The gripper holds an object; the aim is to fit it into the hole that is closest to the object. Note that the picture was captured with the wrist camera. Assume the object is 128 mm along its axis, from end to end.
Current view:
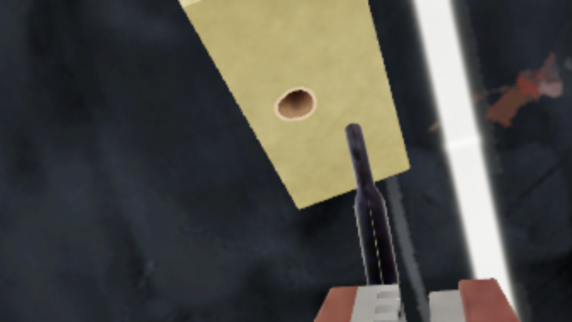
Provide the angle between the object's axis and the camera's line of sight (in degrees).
59 degrees
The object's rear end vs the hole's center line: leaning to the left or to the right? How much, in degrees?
left, 6 degrees
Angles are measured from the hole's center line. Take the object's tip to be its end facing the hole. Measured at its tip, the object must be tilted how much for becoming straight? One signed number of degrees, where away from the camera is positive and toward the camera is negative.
+6°
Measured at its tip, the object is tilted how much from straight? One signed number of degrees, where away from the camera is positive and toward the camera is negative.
-6°
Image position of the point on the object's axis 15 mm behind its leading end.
(378, 241)
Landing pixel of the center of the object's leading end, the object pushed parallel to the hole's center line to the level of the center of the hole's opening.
(322, 43)
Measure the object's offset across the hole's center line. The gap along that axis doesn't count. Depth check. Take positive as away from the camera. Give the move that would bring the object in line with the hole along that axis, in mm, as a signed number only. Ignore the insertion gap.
+9.1
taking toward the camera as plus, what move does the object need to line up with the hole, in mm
-9.1 mm
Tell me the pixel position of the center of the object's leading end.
(352, 127)
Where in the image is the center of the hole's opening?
(296, 104)
